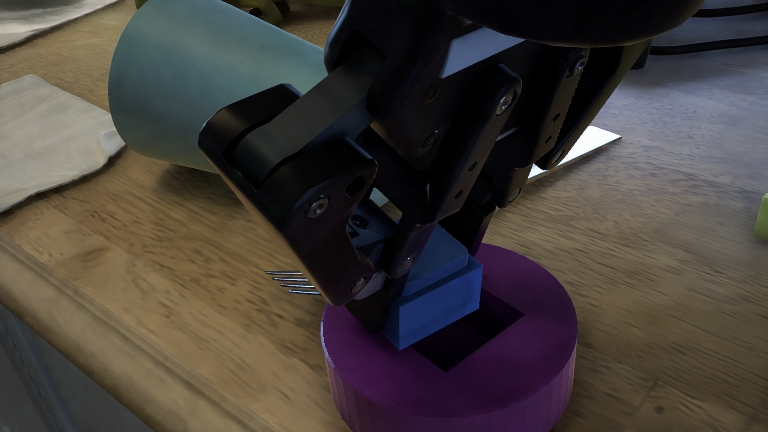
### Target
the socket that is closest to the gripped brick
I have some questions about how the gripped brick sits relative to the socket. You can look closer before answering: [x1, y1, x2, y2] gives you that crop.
[200, 62, 570, 432]
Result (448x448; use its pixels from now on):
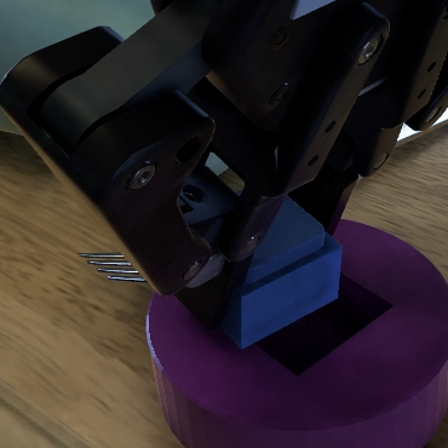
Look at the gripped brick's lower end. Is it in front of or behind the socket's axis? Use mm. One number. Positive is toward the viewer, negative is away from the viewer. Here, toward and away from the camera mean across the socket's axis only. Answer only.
-4
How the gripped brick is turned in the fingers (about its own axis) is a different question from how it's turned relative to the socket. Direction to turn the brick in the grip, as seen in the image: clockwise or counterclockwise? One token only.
counterclockwise
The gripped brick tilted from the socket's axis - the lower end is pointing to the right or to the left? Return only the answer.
Left
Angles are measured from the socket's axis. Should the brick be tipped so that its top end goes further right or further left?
left
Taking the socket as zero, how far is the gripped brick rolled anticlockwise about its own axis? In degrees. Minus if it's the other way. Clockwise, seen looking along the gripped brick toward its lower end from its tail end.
-6
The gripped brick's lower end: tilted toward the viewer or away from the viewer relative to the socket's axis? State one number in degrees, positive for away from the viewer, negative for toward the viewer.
4
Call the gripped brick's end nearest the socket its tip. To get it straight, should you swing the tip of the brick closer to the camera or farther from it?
closer
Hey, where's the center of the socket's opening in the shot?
(298, 306)
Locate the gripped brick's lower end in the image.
(255, 288)
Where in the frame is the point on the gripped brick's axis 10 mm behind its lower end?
(255, 261)
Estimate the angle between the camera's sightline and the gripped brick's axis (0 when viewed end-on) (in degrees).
45°
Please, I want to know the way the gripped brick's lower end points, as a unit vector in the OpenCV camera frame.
[0.02, 0.78, 0.63]
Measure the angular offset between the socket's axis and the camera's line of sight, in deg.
47°
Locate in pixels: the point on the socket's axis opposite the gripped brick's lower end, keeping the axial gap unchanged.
(298, 294)
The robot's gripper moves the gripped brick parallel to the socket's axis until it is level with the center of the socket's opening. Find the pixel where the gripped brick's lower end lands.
(256, 299)
